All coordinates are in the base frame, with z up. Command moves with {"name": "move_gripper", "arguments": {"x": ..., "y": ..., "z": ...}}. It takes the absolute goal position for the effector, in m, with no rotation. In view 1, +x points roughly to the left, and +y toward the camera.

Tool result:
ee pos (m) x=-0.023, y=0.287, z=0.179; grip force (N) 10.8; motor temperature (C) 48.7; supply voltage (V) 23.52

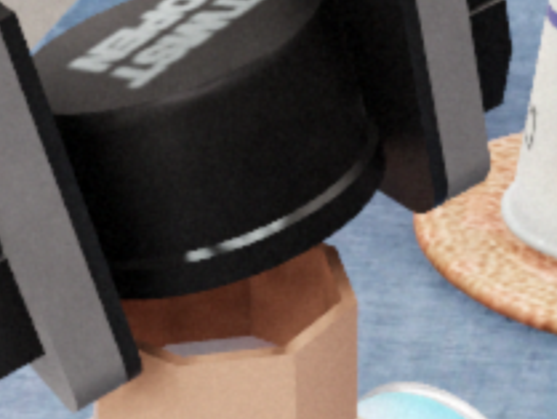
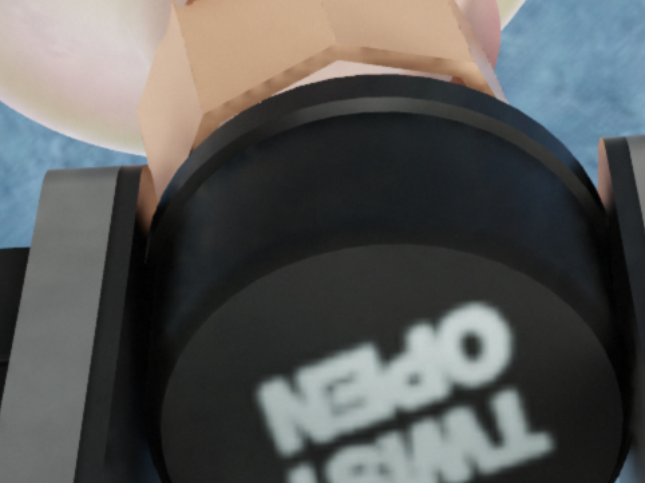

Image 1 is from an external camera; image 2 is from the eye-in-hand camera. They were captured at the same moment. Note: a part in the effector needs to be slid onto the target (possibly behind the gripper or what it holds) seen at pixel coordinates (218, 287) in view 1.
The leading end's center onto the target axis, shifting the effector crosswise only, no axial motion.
{"name": "move_gripper", "arguments": {"x": -0.023, "y": 0.287, "z": 0.179}}

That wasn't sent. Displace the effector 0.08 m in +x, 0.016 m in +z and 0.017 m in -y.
{"name": "move_gripper", "arguments": {"x": 0.057, "y": 0.270, "z": 0.195}}
